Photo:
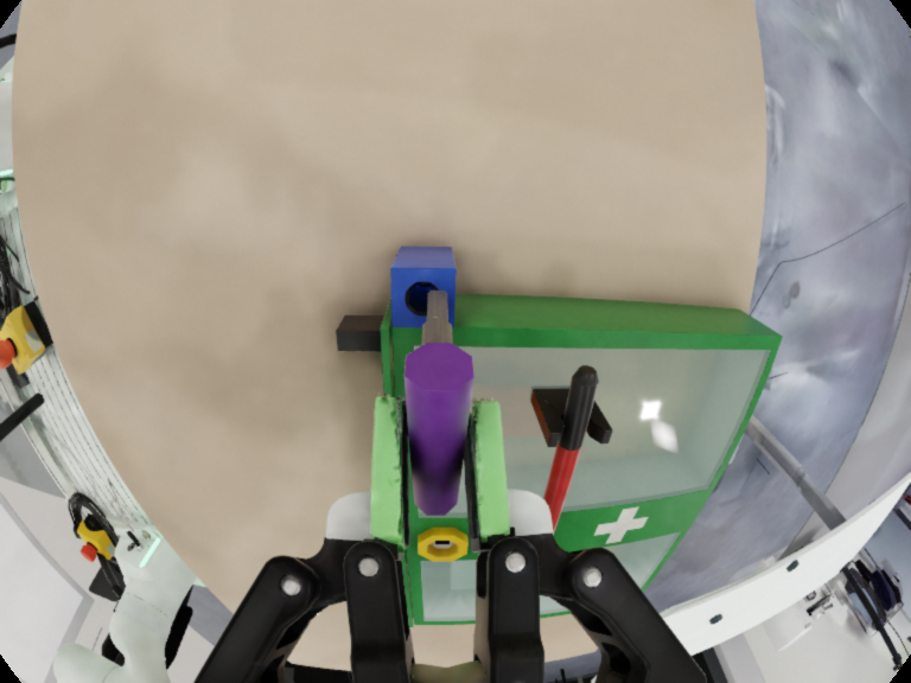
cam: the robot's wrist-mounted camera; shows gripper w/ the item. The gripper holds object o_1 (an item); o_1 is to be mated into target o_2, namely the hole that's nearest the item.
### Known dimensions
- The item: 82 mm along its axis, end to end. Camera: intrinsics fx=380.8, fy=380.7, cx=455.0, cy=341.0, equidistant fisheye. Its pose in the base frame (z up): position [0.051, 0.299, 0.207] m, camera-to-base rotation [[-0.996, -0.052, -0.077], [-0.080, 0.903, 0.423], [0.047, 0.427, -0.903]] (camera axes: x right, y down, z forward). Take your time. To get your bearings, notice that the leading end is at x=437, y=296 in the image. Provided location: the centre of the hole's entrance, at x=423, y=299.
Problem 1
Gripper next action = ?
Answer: Swing the item's tail end 17 deg toward the viewer, pivoting on its leading end. Move the item 6.1 mm to the left and 3.1 mm away from the viewer. Then slide it straight in.
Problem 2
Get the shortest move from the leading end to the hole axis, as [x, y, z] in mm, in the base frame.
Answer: [6.1, 3.2, 0.0]
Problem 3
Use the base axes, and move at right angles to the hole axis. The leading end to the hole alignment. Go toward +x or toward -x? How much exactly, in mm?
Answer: 6.1 mm +x
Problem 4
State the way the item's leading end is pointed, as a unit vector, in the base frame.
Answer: [0.01, -0.29, -0.96]
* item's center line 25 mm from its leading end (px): x=437, y=334
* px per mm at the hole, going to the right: 2.3
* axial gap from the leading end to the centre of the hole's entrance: 4.2 mm
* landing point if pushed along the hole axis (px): x=437, y=292
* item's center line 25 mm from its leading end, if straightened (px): x=437, y=317
